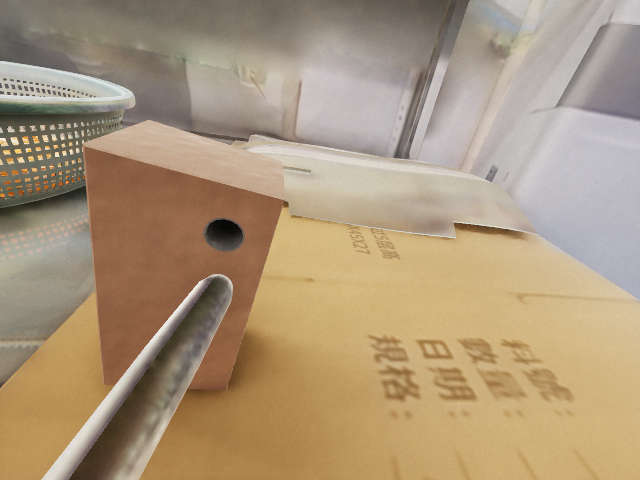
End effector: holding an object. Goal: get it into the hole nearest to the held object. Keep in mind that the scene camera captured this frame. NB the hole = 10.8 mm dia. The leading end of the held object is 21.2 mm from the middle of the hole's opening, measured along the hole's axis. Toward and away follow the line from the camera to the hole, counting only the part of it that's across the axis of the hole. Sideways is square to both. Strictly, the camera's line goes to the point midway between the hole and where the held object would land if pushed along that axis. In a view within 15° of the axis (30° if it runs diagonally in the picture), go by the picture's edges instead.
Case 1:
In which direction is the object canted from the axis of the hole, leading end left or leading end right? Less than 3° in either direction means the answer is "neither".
right

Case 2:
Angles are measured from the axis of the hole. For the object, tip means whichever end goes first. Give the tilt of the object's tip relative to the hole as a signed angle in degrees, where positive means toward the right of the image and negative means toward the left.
+13°

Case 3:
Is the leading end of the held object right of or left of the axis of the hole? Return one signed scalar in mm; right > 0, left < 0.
2.6

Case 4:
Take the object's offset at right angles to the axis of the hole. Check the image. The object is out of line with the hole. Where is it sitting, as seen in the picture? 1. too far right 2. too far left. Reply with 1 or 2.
1

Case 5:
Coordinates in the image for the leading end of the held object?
(221, 282)

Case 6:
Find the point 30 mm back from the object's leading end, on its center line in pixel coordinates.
(130, 421)

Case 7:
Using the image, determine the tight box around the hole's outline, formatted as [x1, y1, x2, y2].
[205, 219, 243, 250]

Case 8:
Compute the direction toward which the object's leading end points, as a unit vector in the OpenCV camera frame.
[0.09, -0.50, 0.86]

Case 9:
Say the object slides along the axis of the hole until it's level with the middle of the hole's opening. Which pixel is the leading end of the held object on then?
(233, 236)

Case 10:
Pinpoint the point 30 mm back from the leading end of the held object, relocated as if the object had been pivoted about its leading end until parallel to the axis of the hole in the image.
(183, 424)
